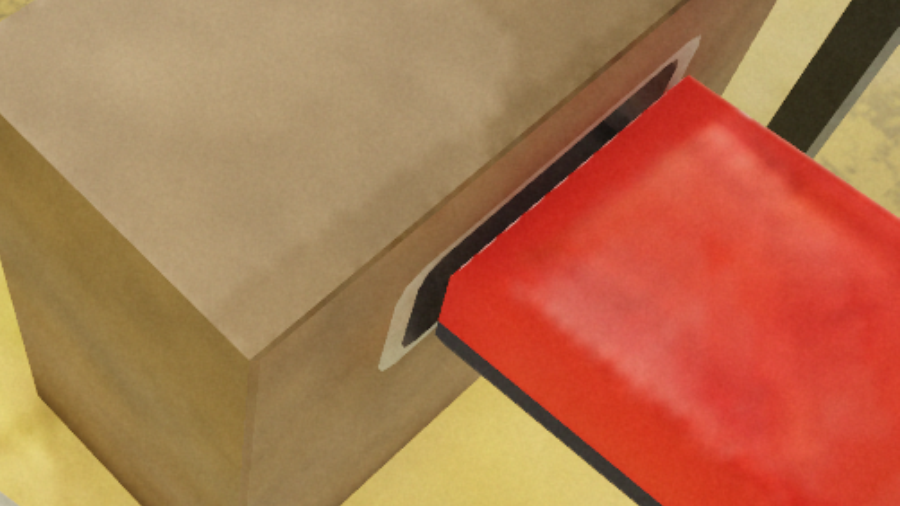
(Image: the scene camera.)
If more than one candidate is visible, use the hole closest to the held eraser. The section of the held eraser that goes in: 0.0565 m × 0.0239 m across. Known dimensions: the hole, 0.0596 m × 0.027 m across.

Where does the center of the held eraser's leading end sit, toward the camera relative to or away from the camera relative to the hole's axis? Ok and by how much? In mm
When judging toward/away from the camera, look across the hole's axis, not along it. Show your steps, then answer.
Leading end at (559, 201), hole at (541, 203)
Gap along the axis ≈ 1.4 mm
Pushed straight in, it lands at (552, 195)
Its miss has a component of 3.3 px away from the camera
Scale that way ≈ 1.33 px/mm
Offset = 3.3 / 1.33 = 2.5 mm
=> Away, 2.5 mm

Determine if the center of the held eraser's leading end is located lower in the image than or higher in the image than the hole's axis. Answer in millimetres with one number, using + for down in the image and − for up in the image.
-2.0

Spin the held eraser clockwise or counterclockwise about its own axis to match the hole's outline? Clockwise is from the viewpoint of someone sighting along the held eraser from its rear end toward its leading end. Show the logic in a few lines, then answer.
Across its leading end, its midline runs from (442, 306) to (663, 108)
Matched to the hole, that would run from (440, 312) to (666, 101)
So it's rolled about 3° clockwise
=> Counterclockwise

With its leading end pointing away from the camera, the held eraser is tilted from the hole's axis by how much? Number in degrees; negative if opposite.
3

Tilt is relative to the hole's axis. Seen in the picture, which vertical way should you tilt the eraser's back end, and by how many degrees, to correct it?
Down, 4°

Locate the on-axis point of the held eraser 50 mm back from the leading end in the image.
(828, 404)

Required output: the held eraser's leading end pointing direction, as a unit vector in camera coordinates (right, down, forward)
[-0.72, -0.61, 0.33]
